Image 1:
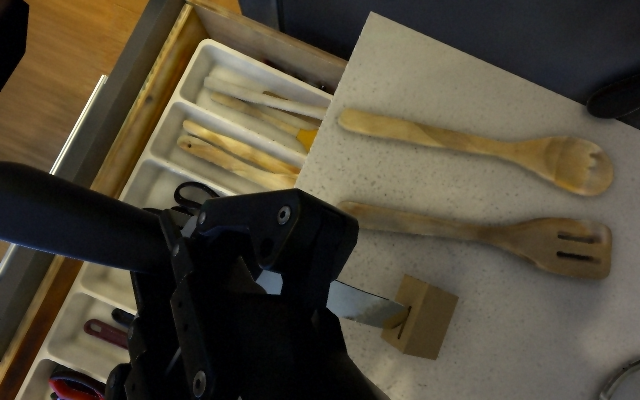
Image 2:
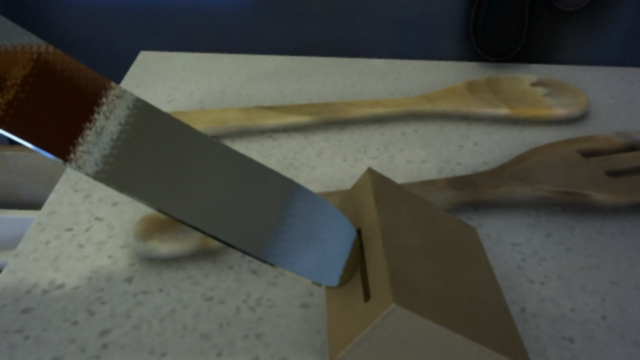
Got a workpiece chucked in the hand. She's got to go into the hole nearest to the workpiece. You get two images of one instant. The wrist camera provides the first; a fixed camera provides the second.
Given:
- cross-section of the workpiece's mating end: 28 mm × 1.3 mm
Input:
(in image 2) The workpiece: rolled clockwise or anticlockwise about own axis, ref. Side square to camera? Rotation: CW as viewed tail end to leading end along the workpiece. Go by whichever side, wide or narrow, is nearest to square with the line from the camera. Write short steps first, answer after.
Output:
Across its leading end, its midline runs from (357, 279) to (362, 240)
Square to the camera, that would run from (350, 279) to (369, 239)
So it's rolled about 34° anticlockwise
Final answer: Anticlockwise
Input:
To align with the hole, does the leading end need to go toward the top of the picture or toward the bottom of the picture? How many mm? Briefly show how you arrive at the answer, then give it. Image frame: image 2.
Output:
Leading end at (359, 259), hole at (362, 262)
Gap along the axis ≈ 0.2 mm
Pushed straight in, it lands at (360, 259)
Its miss has a component of 1.7 px toward the top of the picture
Scale that way ≈ 3.55 px/mm
Offset = 1.7 / 3.55 = 0.5 mm
Final answer: 0.5 mm down
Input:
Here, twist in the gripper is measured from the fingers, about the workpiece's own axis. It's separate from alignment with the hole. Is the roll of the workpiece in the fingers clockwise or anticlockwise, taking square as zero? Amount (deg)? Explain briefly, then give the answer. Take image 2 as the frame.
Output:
Across its leading end, its midline runs from (357, 279) to (362, 240)
Square in the fingers, that would run from (359, 277) to (360, 242)
So it's rolled about 9° clockwise
Final answer: 9° clockwise
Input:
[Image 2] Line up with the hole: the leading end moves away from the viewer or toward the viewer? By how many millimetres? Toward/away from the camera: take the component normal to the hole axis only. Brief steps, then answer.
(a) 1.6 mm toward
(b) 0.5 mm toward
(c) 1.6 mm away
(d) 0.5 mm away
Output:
Image 2: leading end at (359, 259), hole at (362, 262)
Image 1: leading end at (404, 320), hole at (404, 322)
Let g be the gap along the axis, d the offset away from image 2's camera, and s the offset downward in image 2
s ≈ -0.5 mm
In image 2 it looks 1.0 mm out along the axis: 0.89 g + 0.46 d = 1.0
In image 1 it looks -1.7 mm across the axis (down is positive): -0.93 d + 0.38 s = -1.7
Solving: g = 0.3 mm, d = 1.6 mm
Final answer: a
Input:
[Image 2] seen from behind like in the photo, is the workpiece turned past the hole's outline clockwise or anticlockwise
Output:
clockwise
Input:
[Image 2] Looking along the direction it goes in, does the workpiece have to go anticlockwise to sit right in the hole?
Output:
Yes
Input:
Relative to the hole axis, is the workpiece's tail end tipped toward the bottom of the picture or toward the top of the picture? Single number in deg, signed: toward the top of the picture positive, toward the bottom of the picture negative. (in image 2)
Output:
0
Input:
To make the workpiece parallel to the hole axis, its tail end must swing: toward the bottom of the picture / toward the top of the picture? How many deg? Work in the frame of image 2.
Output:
0°
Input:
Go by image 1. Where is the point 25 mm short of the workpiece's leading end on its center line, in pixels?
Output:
(385, 314)
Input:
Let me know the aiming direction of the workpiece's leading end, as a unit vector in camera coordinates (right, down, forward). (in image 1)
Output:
[0.76, 0.38, 0.52]
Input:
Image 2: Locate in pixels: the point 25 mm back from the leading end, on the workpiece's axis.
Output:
(284, 223)
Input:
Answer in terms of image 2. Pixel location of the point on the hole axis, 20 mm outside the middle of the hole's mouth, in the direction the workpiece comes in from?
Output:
(302, 233)
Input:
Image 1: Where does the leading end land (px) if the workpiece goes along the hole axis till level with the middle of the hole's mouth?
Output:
(404, 320)
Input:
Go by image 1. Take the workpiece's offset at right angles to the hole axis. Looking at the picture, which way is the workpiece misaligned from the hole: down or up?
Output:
Up
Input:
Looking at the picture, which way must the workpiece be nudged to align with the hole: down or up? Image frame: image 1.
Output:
Down
